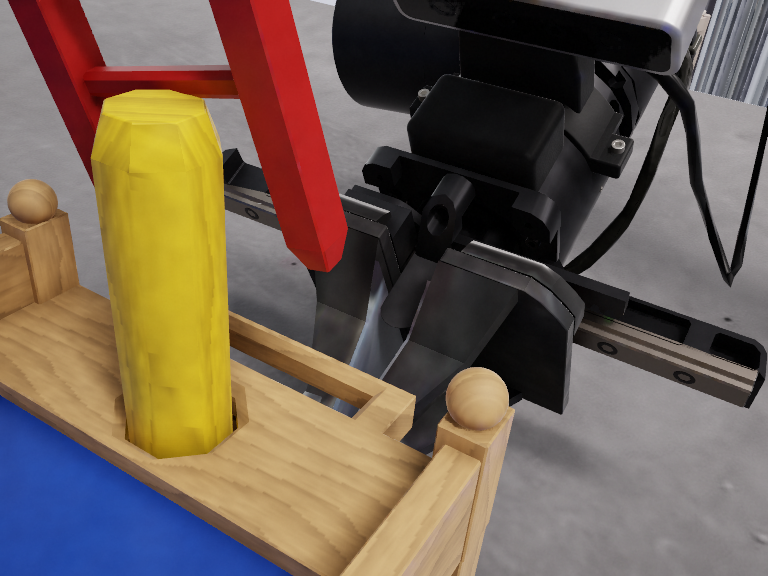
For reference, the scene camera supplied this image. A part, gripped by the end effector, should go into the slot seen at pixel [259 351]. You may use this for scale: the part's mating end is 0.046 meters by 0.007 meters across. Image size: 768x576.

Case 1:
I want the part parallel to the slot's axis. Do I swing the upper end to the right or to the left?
right

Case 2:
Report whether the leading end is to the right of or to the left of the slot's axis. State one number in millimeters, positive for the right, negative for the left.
-5

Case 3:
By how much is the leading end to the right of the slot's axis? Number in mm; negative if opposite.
-5

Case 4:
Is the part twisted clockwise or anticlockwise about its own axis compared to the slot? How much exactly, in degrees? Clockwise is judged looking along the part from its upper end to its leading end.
2 deg anticlockwise

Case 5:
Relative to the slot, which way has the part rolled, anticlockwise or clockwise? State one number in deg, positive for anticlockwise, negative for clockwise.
2

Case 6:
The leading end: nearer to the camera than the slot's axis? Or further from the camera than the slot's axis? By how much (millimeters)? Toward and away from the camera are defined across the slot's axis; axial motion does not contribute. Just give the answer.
7 mm nearer

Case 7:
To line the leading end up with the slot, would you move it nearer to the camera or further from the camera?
further
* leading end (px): (229, 250)
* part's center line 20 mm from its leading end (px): (188, 139)
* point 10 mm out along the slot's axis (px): (259, 308)
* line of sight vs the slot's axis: 52 deg
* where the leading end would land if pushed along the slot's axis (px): (233, 373)
